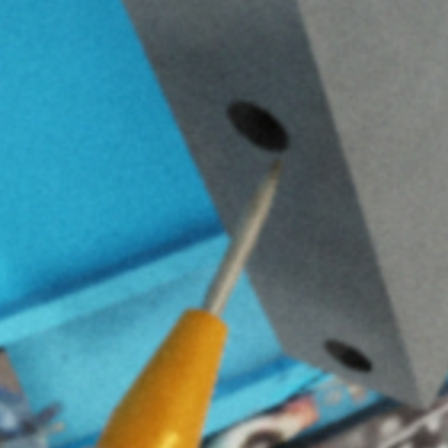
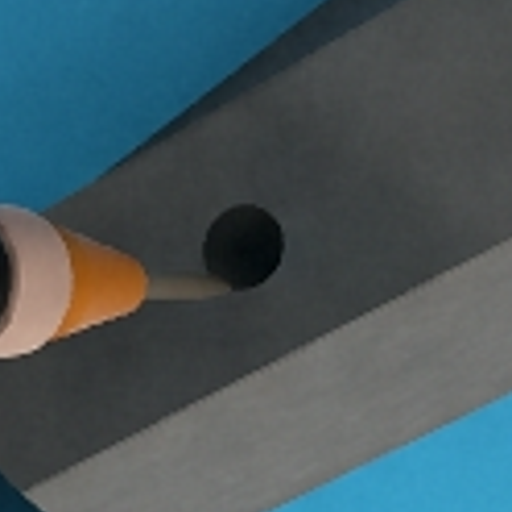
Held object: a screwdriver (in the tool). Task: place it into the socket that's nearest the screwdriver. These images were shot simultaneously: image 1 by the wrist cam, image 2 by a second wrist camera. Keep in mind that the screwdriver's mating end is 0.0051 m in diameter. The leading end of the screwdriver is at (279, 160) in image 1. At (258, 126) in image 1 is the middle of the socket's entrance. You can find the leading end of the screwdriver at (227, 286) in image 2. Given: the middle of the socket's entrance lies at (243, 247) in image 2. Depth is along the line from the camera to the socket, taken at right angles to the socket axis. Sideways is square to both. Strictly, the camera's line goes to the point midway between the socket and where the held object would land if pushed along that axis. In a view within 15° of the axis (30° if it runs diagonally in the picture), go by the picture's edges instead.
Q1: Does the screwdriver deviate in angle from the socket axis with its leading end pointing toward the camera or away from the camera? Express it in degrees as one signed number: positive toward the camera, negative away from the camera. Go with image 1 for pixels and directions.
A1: 1
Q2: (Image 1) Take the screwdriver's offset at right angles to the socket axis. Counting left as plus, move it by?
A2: 3.7 mm
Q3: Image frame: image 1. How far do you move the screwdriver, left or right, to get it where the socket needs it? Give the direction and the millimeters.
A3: 3.7 mm left
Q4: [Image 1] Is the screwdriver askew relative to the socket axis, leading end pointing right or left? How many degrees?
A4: Left, 10°
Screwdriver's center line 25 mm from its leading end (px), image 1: (176, 384)
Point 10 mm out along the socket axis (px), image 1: (203, 200)
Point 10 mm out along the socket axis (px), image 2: (193, 222)
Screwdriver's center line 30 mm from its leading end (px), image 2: (40, 281)
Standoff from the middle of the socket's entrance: 1.8 mm
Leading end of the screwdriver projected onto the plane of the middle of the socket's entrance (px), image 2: (236, 290)
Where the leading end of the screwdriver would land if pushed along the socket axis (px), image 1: (288, 148)
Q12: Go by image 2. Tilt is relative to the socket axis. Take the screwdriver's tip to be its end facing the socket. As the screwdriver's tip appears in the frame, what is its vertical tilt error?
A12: Tip tilted up
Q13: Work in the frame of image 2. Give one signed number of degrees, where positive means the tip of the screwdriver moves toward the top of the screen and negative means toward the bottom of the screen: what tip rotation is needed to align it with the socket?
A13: -10
